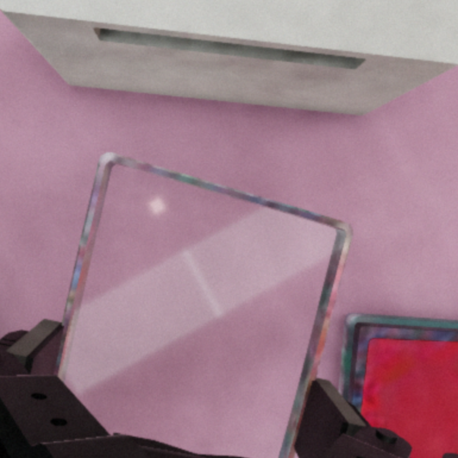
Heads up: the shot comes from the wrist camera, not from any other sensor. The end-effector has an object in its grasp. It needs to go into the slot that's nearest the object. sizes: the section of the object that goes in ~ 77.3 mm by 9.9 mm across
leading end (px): (232, 188)
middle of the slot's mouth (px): (232, 49)
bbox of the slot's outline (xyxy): [92, 27, 367, 69]
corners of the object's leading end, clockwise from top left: (103, 148), (356, 224), (345, 223), (109, 152)
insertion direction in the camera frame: [0.08, -0.99, -0.12]
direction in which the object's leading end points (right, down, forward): [0.28, -0.96, -0.10]
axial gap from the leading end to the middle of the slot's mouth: 40.1 mm
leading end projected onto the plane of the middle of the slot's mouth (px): (243, 46)

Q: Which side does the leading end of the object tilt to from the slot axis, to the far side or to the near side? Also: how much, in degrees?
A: far side, 1°

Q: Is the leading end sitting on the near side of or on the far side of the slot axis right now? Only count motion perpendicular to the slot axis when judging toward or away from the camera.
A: near side

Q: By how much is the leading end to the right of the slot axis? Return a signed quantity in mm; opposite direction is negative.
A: 3.3

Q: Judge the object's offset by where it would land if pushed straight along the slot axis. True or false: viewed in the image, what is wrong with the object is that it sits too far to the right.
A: True

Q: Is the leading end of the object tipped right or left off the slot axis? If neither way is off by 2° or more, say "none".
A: right

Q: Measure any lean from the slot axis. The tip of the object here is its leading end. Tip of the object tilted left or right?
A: Right

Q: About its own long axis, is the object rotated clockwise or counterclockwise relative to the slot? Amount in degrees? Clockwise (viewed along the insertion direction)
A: 0°
